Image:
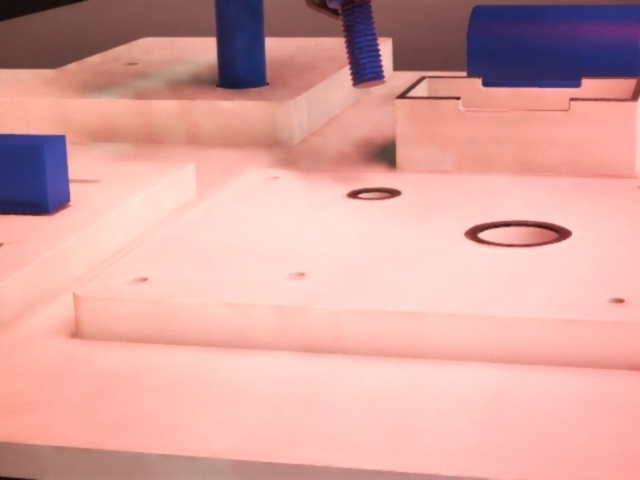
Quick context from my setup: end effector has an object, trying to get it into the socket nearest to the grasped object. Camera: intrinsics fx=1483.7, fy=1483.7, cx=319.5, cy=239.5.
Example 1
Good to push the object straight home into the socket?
Not yet. Tilt the object's back end 9° right and 19° toward the camera, pivoting on its lower end. Shift the object 1 mm right and 2 mm toward the camera. Then slide it straight in.
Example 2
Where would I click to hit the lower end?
[369, 84]
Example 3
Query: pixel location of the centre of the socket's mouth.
[374, 193]
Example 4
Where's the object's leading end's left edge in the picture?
[352, 87]
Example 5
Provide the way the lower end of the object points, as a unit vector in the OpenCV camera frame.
[0.17, 0.98, -0.08]
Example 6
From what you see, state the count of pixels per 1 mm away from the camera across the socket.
1.0
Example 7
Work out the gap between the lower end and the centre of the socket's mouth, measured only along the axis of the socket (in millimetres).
25 mm
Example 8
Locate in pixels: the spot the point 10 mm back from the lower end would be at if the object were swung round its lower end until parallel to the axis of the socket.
[368, 41]
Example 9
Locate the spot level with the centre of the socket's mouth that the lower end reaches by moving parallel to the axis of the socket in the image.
[371, 191]
